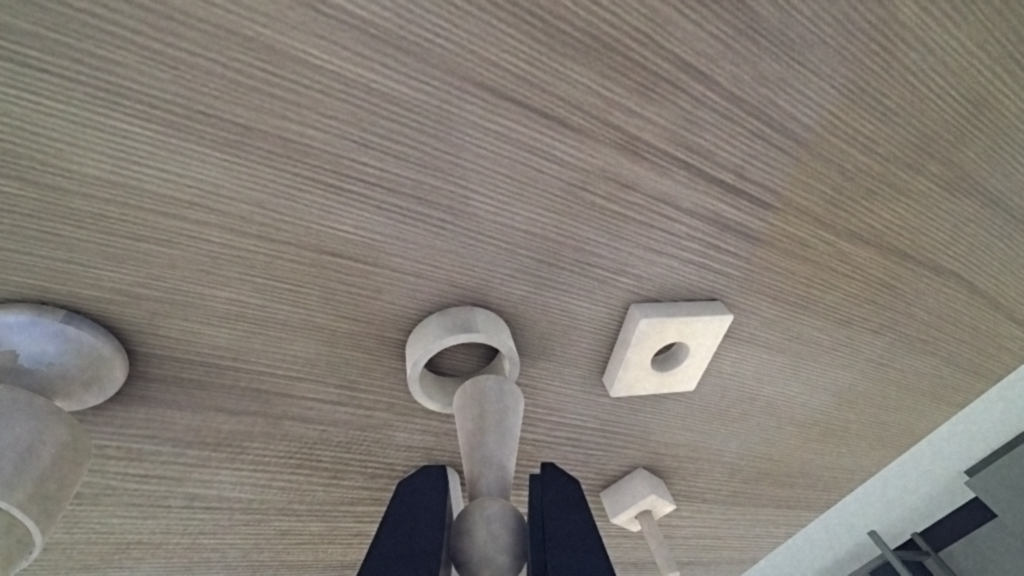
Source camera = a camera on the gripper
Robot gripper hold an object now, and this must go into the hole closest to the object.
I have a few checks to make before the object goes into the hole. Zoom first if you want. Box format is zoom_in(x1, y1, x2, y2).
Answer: zoom_in(320, 216, 680, 576)
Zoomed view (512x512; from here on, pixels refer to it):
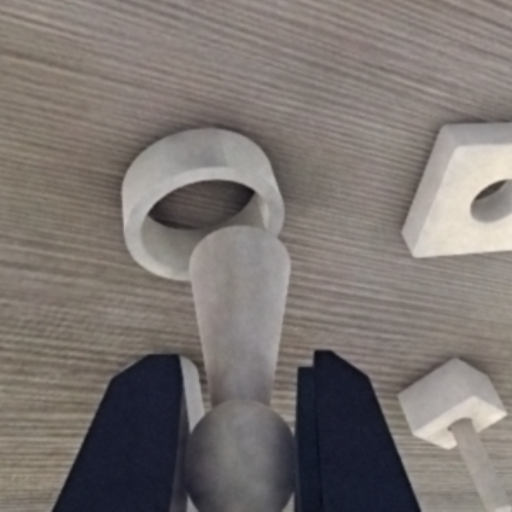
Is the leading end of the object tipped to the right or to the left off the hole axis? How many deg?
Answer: Right, 9 degrees
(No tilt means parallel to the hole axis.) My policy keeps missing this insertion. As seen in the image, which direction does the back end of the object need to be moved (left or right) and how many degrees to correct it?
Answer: Right, 9 degrees
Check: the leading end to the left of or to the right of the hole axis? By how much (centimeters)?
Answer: Right, 0.60 cm
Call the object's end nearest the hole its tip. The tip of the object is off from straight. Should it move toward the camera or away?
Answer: toward
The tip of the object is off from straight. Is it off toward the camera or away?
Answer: away
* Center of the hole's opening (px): [206, 228]
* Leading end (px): [240, 266]
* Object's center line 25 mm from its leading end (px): [240, 343]
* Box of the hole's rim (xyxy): [141, 180, 269, 271]
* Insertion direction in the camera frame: [-0.22, -0.59, 0.78]
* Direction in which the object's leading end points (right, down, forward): [-0.05, -0.43, 0.90]
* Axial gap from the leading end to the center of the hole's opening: 1.38 cm
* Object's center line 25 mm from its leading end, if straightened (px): [261, 357]
